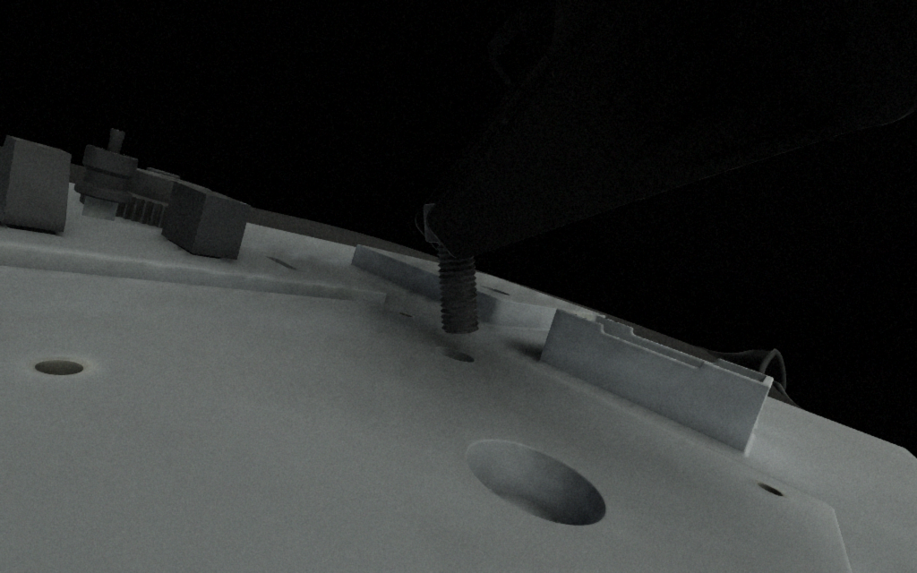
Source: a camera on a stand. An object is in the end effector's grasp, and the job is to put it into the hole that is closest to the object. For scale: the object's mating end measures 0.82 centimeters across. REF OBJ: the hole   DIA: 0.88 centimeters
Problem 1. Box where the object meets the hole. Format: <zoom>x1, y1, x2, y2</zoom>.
<zoom>380, 230, 520, 370</zoom>
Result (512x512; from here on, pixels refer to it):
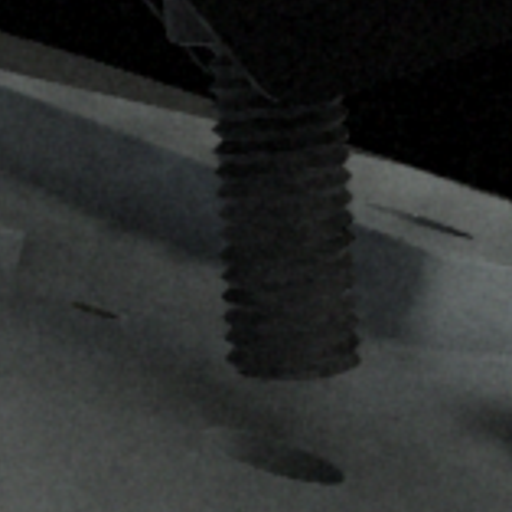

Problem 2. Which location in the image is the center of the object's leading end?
(293, 363)

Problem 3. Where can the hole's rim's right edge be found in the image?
(343, 476)

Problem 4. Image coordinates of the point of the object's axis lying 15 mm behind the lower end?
(280, 120)

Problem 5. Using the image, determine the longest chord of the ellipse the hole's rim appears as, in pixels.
144 px

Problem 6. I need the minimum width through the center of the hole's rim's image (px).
34 px

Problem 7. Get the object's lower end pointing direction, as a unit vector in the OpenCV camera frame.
[0.05, 0.98, 0.17]

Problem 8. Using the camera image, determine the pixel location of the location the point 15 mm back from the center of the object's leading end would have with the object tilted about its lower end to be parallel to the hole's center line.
(367, 129)

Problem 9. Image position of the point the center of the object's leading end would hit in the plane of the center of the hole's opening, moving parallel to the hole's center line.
(266, 451)

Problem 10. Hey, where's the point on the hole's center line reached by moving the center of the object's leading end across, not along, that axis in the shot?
(301, 366)

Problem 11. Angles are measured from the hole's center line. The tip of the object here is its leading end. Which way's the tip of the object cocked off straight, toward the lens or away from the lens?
Away

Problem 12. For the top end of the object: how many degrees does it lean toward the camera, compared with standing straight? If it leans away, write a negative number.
+6°

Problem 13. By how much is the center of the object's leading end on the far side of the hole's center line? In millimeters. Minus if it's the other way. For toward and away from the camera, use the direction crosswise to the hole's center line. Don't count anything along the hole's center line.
0

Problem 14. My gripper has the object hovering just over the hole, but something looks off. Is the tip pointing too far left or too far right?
Too far right.

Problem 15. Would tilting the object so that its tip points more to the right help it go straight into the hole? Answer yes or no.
no
